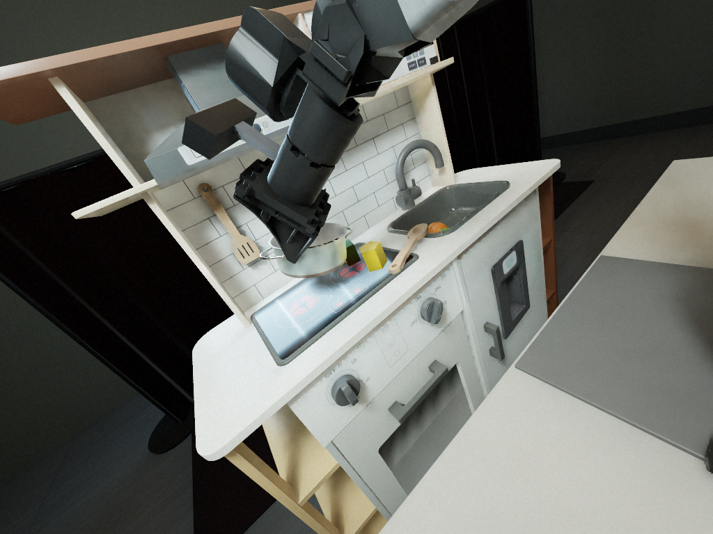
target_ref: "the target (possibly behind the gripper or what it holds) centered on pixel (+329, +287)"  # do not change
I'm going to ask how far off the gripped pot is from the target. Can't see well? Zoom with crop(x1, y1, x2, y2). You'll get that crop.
crop(230, 180, 490, 440)
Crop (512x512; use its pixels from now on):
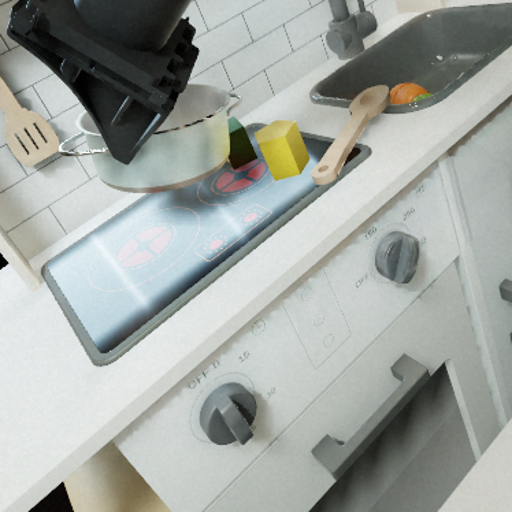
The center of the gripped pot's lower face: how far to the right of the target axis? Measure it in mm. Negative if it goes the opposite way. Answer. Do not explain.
-4.6
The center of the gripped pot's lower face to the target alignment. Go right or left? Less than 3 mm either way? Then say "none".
Right
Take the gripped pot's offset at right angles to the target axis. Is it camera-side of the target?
Yes.
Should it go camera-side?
No.
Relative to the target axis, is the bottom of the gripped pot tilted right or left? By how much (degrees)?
15° left
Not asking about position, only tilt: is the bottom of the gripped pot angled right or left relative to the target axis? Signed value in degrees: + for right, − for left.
-15
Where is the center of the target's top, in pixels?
x=196, y=210
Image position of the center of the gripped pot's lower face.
x=166, y=165
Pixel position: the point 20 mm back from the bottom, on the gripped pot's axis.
x=161, y=144
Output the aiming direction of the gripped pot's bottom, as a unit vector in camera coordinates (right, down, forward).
[0.12, 0.89, 0.43]
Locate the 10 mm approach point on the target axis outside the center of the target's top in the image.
x=192, y=202
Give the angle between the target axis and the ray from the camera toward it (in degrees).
63
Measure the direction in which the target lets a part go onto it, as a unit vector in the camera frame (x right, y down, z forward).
[0.38, 0.81, 0.44]
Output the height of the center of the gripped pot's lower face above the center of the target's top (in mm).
57.1
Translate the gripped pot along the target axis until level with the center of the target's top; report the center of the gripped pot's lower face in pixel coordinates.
x=194, y=218
